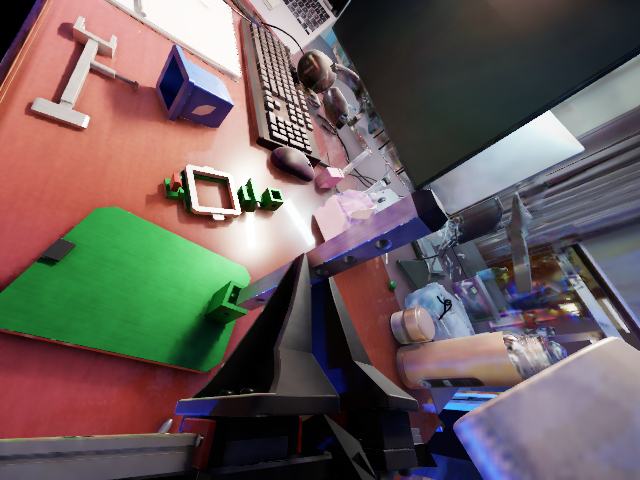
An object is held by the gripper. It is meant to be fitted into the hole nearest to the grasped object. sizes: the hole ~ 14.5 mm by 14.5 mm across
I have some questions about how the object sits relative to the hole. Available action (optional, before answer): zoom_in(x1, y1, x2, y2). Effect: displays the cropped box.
zoom_in(190, 250, 290, 350)
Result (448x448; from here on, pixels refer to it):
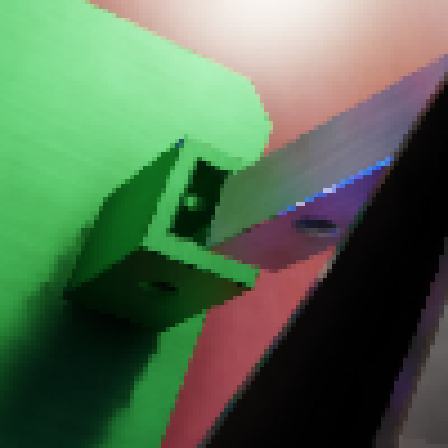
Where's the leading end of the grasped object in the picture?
(243, 228)
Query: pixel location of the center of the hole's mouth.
(219, 211)
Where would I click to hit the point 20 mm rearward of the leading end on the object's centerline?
(303, 199)
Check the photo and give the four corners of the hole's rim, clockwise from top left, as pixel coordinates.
(197, 161), (266, 190), (241, 262), (168, 234)
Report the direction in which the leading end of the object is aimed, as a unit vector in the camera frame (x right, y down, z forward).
[-0.71, 0.41, 0.57]
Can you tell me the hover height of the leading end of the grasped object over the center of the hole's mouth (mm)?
18 mm
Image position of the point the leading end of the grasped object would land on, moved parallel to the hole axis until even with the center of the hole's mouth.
(201, 252)
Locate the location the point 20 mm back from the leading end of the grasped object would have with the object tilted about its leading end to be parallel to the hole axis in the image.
(295, 198)
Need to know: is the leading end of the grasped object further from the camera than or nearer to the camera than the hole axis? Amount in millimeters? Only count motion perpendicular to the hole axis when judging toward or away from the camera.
Nearer, 7 mm
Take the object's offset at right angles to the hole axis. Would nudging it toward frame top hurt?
No
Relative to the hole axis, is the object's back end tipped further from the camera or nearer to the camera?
Further
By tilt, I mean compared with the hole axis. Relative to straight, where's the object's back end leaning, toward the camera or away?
It's leaning away from the camera.
